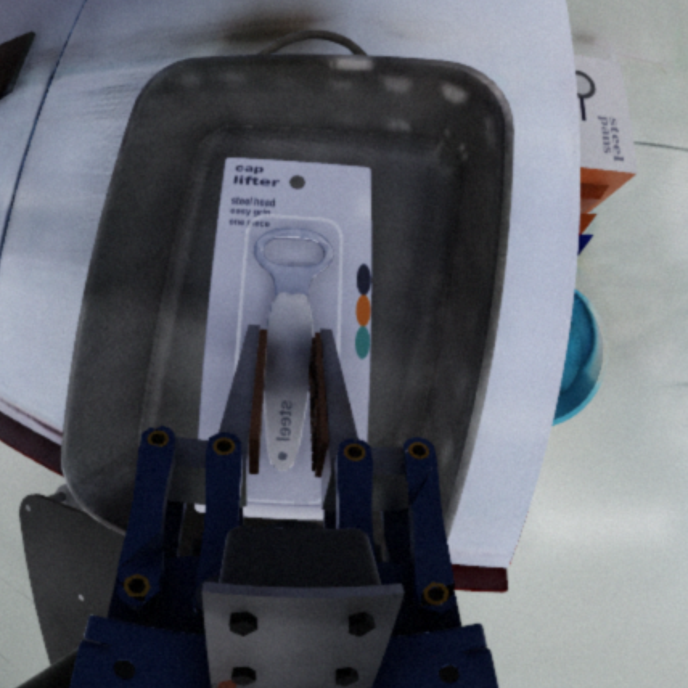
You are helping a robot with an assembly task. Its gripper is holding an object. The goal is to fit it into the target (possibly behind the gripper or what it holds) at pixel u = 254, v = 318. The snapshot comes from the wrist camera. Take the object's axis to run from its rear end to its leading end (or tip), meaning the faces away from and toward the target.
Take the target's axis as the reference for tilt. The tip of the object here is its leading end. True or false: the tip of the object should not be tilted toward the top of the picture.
False
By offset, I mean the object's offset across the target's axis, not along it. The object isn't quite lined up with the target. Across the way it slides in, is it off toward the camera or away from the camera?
toward
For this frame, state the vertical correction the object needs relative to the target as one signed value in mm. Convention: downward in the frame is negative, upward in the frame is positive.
+5.4 mm
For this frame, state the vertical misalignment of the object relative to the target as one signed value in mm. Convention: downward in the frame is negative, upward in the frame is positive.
-5.4 mm
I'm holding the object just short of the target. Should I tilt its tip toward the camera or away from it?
Toward the camera.
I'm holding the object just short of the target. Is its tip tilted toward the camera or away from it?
Away from the camera.
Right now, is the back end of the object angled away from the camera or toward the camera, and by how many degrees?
Toward the camera, 18 degrees
